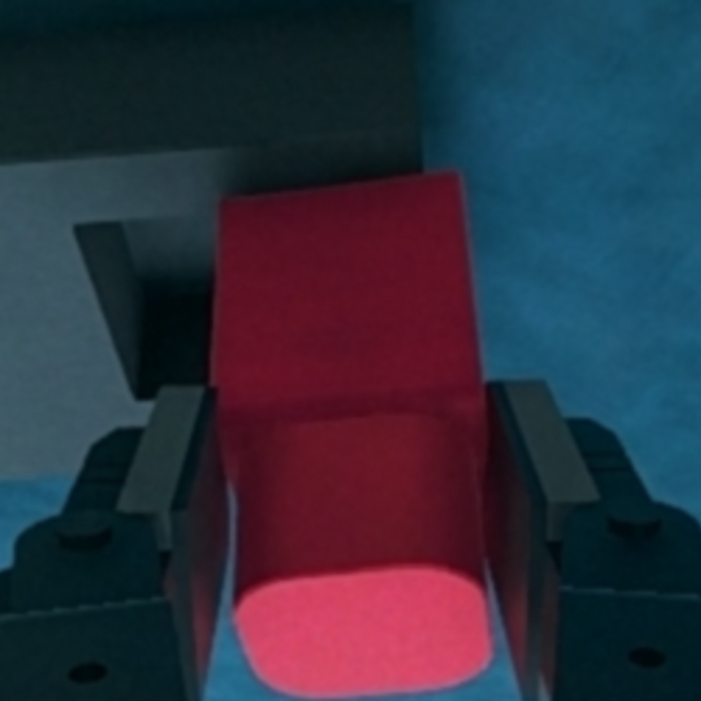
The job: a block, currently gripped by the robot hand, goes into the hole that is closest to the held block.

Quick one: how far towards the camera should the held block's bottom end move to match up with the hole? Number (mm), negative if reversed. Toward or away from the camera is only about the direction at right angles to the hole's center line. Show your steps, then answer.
Leading end at x=355, y=268, hole at x=234, y=310
Gap along the axis ≈ 0.3 mm
Pushed straight in, it lands at x=355, y=267
Its miss has a component of 46.3 px towards the camera
Scale that way ≈ 4.99 px/mm
Offset = 46.3 / 4.99 = 9.3 mm
=> -9.3
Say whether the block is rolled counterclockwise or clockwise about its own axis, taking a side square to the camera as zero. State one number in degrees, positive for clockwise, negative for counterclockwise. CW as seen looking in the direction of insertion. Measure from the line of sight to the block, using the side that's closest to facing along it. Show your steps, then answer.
Across its leading end, its midline runs from x=242, y=281 to x=469, y=256
Square to the camera, that would run from x=240, y=272 to x=469, y=265
So it's rolled about 6° counterclockwise
=> -6
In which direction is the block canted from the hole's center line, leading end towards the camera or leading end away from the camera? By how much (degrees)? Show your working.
Leading end at x=355, y=268
50 mm back along its center line: x=364, y=578
If it were straight, that would be at x=361, y=580
The difference has a component of 2.5 px towards the camera
At about 4.58 px/mm, that's 2.5 / 4.58 = 0.5 mm
Its rear end leans asin(0.5 / 50) = 1° that way, so its leading end points away from the camera
=> Away, 1°
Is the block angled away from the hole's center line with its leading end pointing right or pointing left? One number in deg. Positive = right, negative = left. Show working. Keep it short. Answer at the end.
Leading end at x=355, y=268
50 mm back along its center line: x=364, y=578
If it were straight, that would be at x=361, y=580
The difference has a component of 2.8 px right
At about 8.68 px/mm, that's 2.8 / 8.68 = 0.3 mm
Its rear end leans asin(0.3 / 50) = 0° that way
=> 0
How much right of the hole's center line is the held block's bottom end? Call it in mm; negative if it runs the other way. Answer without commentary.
16.7
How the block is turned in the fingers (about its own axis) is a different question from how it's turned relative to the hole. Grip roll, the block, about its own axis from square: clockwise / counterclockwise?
Counterclockwise
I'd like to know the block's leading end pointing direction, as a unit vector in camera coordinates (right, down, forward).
[-0.03, -0.80, 0.60]
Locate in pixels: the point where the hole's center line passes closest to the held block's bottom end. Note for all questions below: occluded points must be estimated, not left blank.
x=234, y=312
